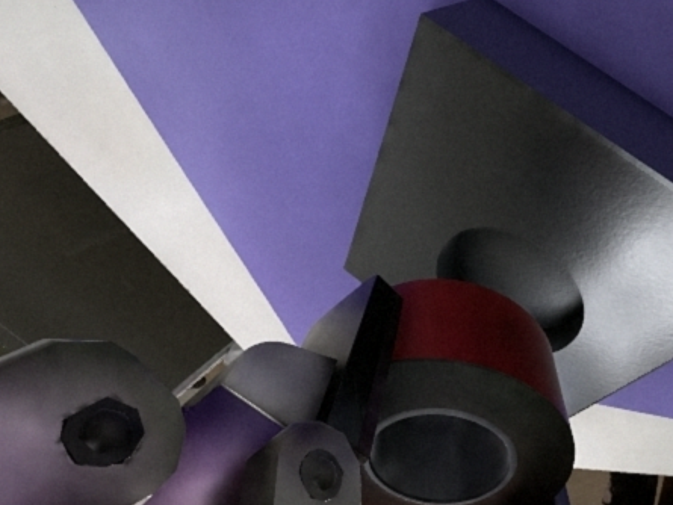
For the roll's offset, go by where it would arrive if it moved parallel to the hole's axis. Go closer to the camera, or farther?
Farther.

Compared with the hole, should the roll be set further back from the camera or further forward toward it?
Further back

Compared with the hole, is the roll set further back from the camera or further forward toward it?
Further forward

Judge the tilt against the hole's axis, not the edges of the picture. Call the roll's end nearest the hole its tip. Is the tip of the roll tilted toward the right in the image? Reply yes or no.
no

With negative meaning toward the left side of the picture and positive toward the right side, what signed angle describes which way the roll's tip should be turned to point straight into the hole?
+21°

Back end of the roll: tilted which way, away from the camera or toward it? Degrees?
Toward the camera, 17°

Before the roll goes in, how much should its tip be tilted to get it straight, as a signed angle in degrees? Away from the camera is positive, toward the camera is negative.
-17°

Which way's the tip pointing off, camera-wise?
Away from the camera.
